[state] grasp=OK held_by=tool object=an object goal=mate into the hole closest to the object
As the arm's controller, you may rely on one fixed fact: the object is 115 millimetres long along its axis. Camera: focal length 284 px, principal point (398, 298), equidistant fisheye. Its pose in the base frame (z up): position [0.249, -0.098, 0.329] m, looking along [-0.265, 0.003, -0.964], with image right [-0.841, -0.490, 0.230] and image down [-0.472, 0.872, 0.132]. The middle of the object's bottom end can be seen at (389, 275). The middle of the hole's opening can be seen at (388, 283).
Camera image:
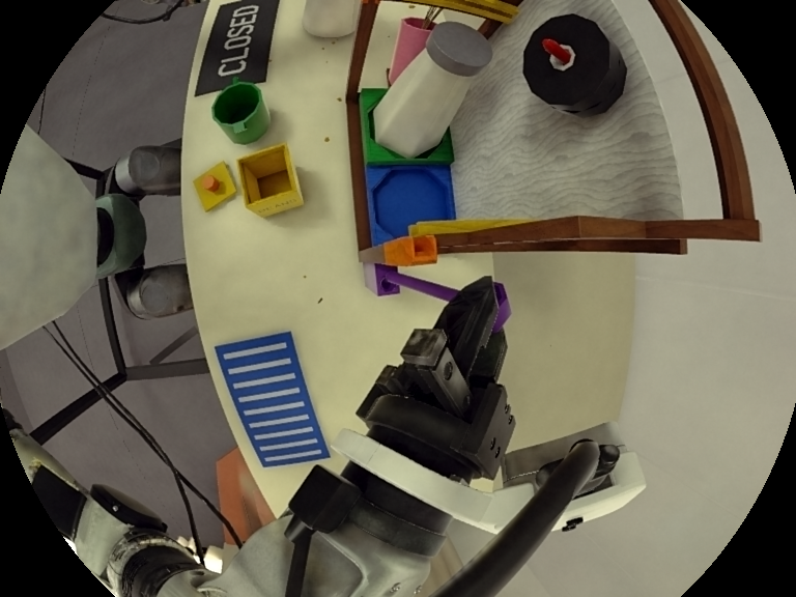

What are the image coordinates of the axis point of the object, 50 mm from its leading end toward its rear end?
(427, 287)
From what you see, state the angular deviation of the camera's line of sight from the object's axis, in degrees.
34 degrees
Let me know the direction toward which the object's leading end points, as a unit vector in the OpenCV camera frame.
[-0.56, -0.23, 0.80]
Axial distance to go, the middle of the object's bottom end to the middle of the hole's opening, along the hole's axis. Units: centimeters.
Hard to tell when looking along the axis: about 0.00 to 1.00 cm. A look from the side would help.
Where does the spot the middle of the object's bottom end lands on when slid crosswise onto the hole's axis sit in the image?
(388, 284)
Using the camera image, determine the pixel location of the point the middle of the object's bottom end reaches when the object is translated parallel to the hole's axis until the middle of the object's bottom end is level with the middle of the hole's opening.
(388, 275)
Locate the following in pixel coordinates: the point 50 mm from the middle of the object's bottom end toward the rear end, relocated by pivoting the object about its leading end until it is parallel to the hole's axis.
(404, 279)
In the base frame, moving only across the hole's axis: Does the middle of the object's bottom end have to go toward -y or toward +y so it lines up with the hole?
+y
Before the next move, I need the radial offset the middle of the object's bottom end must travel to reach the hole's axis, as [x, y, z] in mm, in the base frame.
[-3.3, 6.2, 0.0]
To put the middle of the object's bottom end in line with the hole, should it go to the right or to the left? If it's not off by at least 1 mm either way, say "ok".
ok
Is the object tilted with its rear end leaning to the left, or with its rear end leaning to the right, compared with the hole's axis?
Right
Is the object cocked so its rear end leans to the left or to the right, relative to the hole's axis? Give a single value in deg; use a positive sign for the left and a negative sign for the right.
-21
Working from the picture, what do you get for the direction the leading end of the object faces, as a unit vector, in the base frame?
[0.36, 0.08, -0.93]
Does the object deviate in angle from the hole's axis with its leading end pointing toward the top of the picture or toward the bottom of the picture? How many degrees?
Up, 7 degrees
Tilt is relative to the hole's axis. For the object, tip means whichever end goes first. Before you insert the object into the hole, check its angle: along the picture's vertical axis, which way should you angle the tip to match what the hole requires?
Down
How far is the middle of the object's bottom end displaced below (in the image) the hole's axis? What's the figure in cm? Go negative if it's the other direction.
-0.70
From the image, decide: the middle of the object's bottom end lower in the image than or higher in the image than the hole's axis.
Higher
